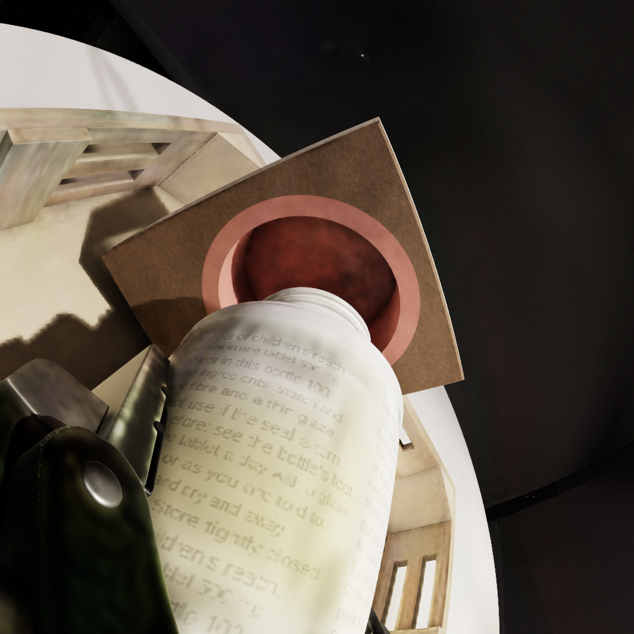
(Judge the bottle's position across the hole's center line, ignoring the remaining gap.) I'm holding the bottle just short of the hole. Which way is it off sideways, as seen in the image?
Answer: Right.
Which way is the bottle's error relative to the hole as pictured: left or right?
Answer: Right
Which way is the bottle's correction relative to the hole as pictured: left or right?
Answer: Left
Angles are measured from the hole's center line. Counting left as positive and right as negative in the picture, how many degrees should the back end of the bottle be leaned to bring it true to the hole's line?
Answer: -2°
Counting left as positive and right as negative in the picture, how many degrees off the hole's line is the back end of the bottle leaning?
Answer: 2°
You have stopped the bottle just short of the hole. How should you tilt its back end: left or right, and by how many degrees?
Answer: Right, 2°
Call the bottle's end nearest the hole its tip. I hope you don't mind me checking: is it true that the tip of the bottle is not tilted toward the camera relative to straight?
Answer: No
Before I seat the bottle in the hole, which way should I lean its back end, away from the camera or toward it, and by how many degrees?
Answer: Toward the camera, by 3 degrees.
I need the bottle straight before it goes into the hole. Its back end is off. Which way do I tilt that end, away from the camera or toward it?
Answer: Toward the camera.
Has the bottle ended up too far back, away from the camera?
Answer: Yes
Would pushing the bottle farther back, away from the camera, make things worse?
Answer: Yes
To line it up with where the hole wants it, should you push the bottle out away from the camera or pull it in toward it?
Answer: Pull in
